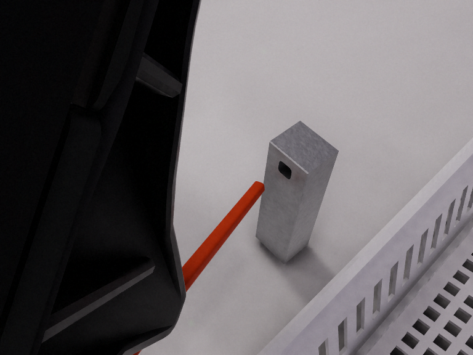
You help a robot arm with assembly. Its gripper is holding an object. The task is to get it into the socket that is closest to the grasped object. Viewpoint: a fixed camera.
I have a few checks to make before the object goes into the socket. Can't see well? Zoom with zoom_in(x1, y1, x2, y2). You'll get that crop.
zoom_in(180, 120, 340, 280)
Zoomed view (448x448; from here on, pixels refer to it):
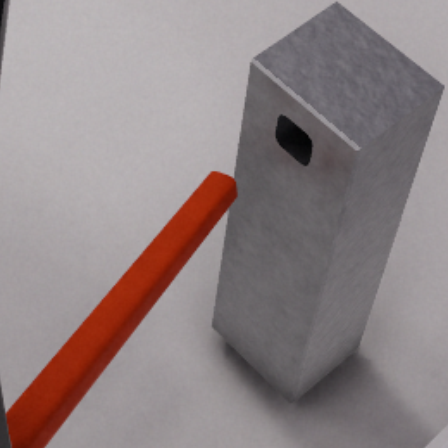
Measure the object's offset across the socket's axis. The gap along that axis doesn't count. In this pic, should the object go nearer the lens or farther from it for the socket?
Nearer
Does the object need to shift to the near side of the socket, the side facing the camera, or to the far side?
near
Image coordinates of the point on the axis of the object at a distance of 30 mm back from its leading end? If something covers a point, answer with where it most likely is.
(93, 346)
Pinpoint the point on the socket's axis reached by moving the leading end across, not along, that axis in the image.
(258, 165)
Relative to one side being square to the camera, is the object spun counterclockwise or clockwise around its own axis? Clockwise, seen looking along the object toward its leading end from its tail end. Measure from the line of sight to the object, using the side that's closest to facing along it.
Counterclockwise
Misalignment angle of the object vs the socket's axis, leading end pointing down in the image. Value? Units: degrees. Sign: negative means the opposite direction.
-12.4
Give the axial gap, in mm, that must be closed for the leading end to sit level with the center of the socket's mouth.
6.1 mm
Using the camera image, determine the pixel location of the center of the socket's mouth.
(293, 140)
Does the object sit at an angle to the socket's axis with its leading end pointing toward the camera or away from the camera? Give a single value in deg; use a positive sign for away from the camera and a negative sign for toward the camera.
9.6
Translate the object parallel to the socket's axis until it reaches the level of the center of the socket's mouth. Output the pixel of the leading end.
(259, 158)
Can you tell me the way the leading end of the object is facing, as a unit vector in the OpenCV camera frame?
[0.54, -0.62, 0.57]
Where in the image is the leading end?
(225, 182)
